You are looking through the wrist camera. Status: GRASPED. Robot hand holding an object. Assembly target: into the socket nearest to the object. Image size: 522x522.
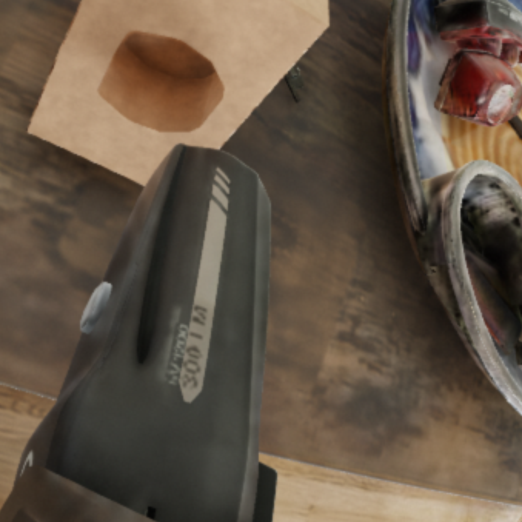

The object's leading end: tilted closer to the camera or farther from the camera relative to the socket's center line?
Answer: farther

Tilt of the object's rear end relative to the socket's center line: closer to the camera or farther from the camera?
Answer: closer

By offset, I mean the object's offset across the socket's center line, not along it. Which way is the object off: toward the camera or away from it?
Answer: Away from the camera, 1.7 mm.

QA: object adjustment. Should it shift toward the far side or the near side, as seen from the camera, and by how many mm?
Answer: Near side, 1.7 mm
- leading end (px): [202, 191]
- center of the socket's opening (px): [158, 85]
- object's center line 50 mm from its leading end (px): [161, 389]
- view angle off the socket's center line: 39°
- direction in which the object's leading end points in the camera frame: [0.19, -0.80, 0.57]
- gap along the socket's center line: 29.7 mm
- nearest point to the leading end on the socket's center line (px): [130, 165]
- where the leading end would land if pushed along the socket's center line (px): [220, 108]
